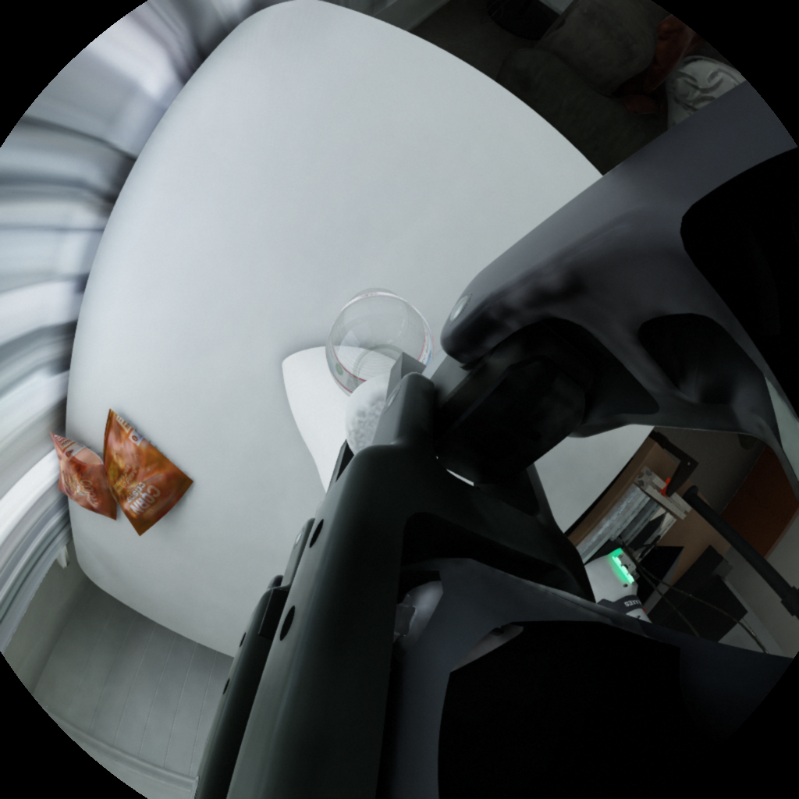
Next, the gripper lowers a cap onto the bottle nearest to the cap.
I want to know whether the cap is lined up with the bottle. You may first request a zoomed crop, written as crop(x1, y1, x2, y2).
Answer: crop(300, 320, 480, 500)
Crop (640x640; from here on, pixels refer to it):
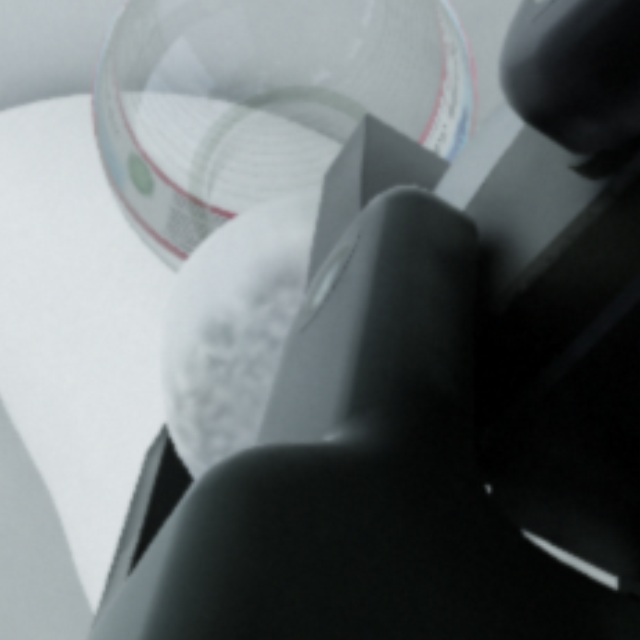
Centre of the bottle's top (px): (301, 220)
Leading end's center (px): (319, 335)
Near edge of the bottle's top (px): (288, 129)
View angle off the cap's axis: 32°
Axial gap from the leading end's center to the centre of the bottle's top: 36.9 mm
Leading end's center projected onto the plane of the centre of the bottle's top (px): (300, 204)
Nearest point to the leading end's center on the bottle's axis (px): (320, 356)
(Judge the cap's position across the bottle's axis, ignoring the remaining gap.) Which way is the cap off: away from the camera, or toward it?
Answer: toward
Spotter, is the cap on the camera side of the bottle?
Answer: Yes
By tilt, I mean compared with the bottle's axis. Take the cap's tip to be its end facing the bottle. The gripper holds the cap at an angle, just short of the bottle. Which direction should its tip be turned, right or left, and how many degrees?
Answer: Right, 4 degrees
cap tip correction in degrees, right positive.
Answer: 4
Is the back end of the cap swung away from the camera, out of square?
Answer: Yes
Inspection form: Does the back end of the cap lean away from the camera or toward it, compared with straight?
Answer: The back end leans 7° away from the camera.
